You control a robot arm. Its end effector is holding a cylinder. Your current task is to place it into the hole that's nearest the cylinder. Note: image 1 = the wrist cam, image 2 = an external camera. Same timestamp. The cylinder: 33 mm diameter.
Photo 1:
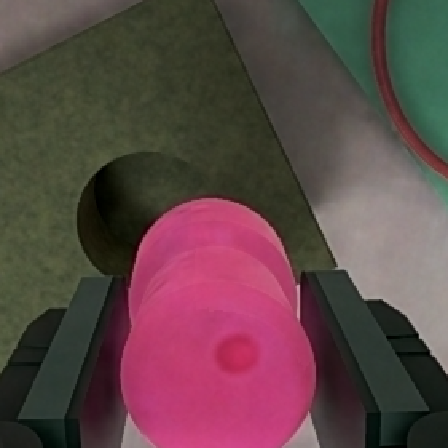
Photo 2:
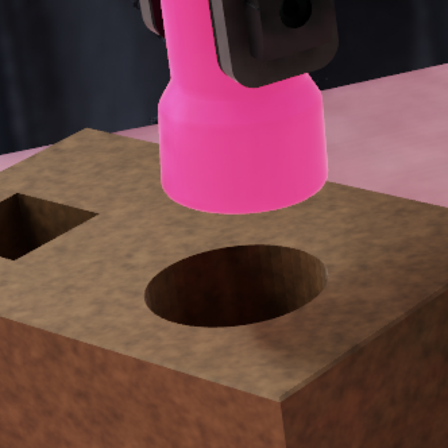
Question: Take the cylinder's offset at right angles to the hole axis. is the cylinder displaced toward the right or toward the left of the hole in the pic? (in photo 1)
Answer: toward the right
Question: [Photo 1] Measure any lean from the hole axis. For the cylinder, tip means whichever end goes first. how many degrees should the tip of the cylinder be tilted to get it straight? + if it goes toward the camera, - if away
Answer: +4.1°
